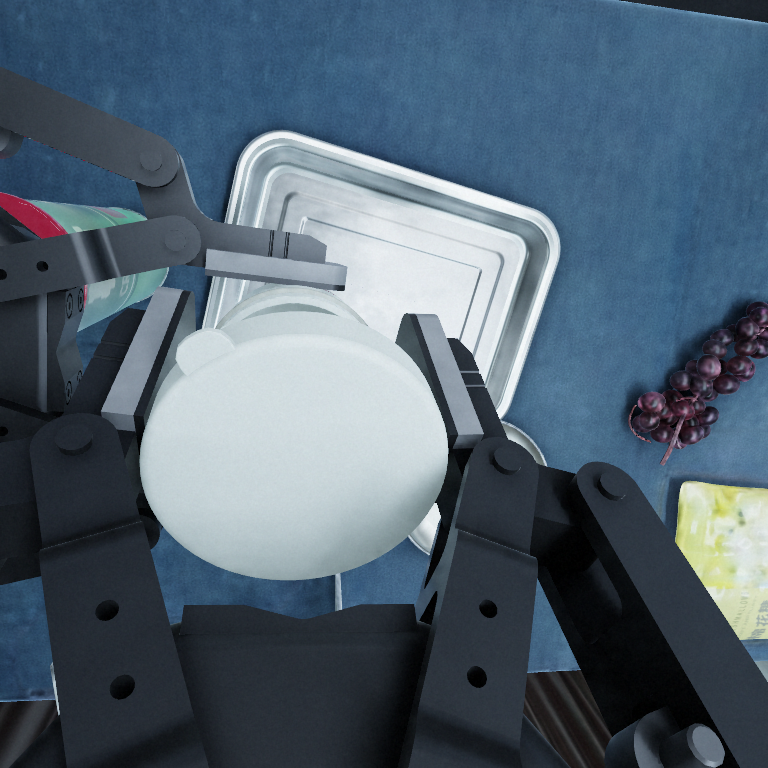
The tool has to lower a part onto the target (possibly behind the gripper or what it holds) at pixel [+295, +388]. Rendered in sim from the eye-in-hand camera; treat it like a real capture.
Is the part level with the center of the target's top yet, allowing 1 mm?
no

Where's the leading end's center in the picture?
(298, 440)

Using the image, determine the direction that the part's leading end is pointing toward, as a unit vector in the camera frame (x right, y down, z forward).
[-0.15, -0.50, 0.85]

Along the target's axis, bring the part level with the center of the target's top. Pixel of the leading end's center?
(295, 390)

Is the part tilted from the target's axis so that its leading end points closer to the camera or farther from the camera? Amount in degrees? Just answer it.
16° closer

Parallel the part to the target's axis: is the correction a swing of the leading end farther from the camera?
yes

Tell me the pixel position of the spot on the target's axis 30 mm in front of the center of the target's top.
(297, 428)

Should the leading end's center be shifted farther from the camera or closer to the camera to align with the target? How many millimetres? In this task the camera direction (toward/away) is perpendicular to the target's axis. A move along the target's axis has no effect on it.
0.5 mm closer

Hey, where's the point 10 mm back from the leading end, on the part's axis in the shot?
(300, 474)

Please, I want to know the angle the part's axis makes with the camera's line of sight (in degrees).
36
